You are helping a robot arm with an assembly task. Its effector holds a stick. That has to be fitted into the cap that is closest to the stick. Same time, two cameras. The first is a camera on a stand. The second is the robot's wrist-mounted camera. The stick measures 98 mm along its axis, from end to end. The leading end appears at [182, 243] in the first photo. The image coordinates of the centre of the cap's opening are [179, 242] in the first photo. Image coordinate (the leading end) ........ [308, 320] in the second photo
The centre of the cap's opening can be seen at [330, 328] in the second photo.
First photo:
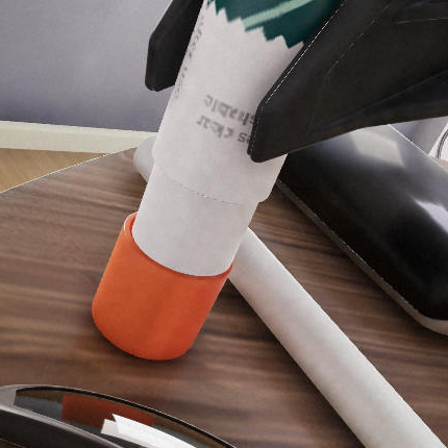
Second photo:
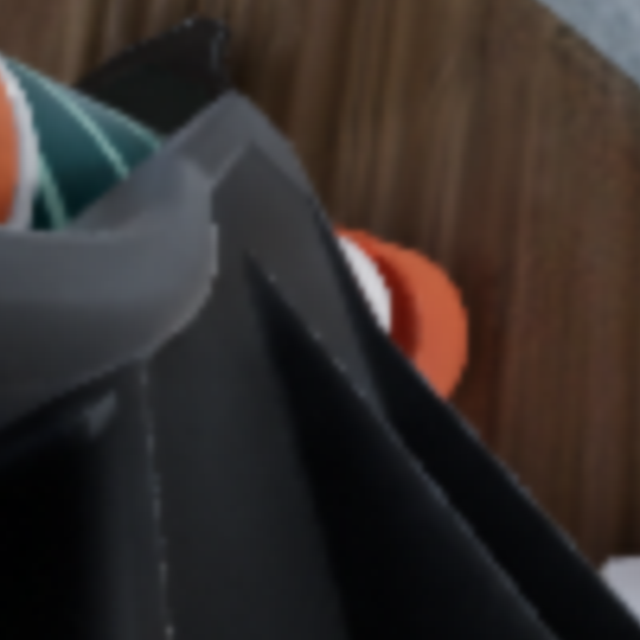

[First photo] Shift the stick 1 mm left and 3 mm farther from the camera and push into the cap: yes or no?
No. Swing the stick's rear end 3° right, pivoting on its leading end. Then make that move, and slide it straight in.
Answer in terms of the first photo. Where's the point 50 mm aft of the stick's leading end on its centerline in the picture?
[265, 33]
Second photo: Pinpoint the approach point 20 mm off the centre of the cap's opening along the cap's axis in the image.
[266, 321]
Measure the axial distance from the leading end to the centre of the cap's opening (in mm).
2 mm
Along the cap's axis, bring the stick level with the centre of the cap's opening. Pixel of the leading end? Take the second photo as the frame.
[313, 321]
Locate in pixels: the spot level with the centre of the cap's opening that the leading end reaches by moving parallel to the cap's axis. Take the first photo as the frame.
[180, 249]
